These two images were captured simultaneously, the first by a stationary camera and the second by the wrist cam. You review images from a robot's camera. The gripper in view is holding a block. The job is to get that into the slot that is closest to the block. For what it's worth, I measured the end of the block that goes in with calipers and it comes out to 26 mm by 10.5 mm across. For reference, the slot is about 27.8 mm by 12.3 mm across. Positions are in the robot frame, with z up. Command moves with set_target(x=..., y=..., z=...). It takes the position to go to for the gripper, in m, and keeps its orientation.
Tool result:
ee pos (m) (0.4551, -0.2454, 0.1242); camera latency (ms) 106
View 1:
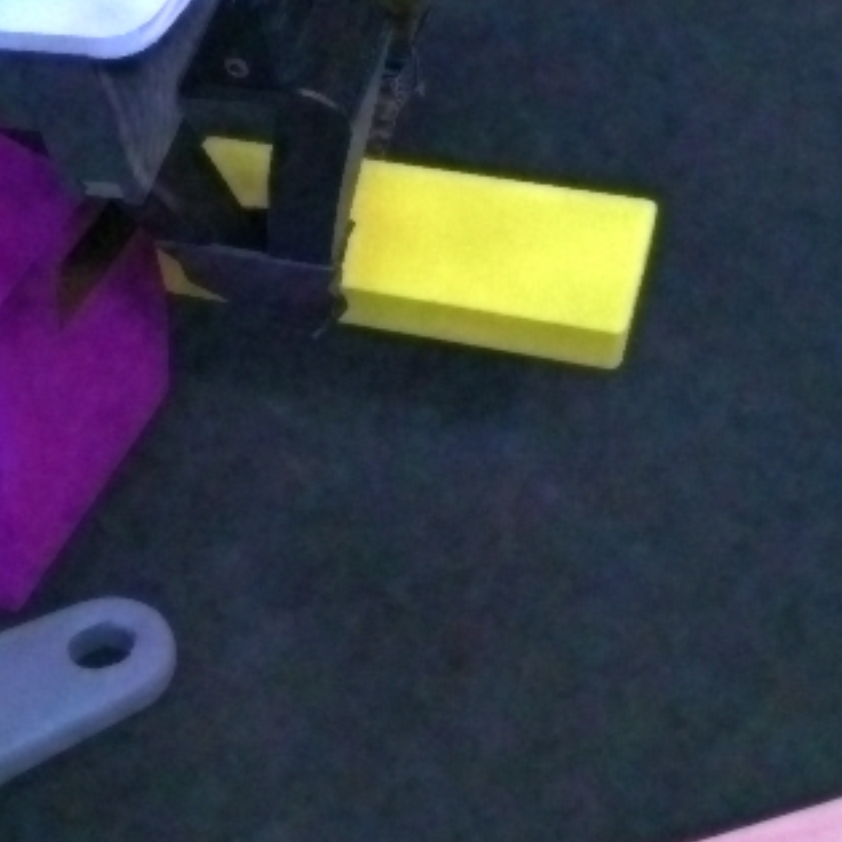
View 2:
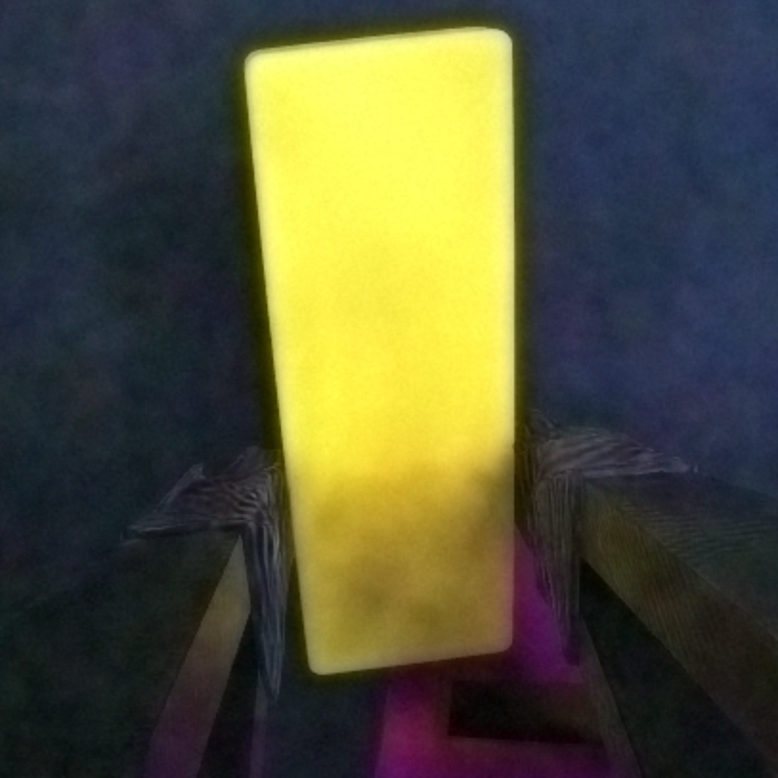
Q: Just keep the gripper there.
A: set_target(x=0.4551, y=-0.2454, z=0.1242)
